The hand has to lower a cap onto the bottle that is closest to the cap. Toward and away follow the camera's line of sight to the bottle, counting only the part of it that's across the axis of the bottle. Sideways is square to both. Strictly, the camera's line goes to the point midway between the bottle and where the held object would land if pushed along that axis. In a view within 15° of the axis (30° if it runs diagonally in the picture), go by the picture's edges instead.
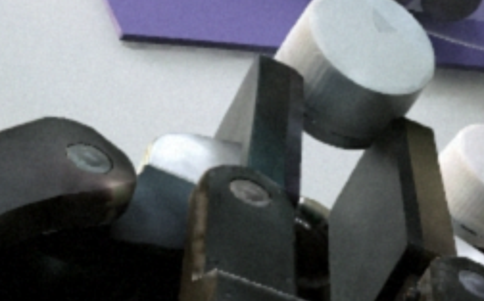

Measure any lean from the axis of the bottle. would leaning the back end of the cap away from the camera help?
yes
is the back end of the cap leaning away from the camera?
no
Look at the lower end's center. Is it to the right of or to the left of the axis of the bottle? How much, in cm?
1.0 cm left
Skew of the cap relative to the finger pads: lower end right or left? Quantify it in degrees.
0.8° left
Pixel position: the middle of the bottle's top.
(310, 231)
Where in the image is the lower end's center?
(333, 93)
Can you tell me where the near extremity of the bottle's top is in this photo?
(293, 257)
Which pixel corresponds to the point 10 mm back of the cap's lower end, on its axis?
(362, 53)
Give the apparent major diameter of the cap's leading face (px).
139
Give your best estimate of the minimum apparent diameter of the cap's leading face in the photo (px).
94
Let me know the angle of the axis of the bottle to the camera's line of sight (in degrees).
50.8
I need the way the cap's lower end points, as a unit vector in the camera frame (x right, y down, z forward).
[-0.42, 0.56, 0.72]
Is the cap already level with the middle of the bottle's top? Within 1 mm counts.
No
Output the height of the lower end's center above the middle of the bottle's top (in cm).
2.7
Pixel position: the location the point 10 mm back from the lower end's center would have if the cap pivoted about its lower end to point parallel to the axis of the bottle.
(365, 48)
